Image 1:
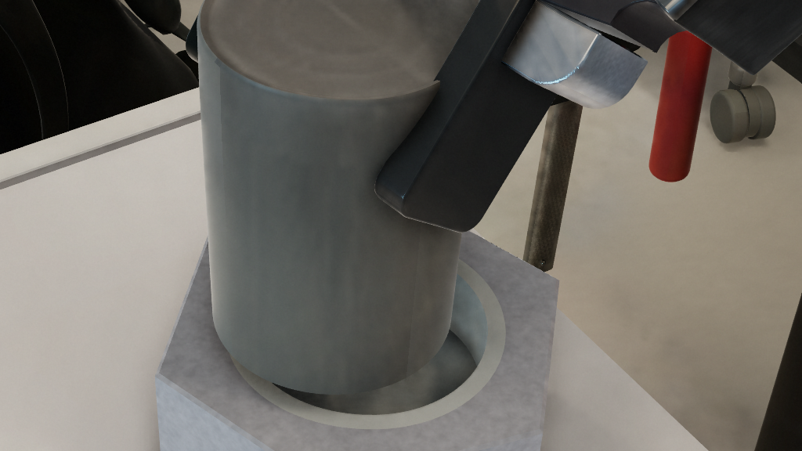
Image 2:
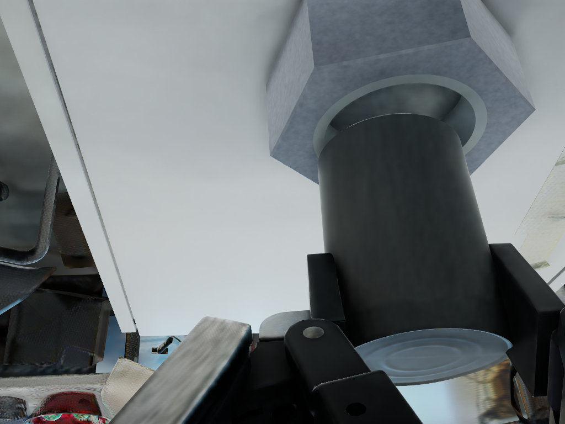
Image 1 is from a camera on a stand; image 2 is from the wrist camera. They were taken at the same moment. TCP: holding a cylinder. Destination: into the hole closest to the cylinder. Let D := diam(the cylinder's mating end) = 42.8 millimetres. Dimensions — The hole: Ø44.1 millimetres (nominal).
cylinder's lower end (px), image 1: [332, 311]
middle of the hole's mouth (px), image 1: [365, 323]
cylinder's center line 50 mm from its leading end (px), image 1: [340, 81]
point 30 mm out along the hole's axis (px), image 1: [372, 196]
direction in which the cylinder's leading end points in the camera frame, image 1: [-0.05, 0.76, 0.65]
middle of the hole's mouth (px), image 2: [398, 135]
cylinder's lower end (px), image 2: [388, 157]
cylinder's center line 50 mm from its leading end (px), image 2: [415, 314]
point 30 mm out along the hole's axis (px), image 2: [415, 223]
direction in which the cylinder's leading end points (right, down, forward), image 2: [-0.05, -0.85, 0.52]
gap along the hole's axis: 4.0 mm
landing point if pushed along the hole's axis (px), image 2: [386, 146]
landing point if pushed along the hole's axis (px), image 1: [331, 327]

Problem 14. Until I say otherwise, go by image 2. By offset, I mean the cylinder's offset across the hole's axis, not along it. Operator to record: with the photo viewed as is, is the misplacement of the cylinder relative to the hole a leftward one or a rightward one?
Leftward

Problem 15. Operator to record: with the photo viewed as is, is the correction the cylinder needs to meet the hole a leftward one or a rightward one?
Rightward

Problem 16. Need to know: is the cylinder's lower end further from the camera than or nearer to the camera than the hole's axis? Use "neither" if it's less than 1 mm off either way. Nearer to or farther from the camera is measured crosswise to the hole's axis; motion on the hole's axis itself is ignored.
further

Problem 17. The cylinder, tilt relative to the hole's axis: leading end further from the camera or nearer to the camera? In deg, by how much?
0°

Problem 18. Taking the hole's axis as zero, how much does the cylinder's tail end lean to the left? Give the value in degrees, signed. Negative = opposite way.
0

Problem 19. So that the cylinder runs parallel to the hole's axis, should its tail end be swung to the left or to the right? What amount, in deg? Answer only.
0°
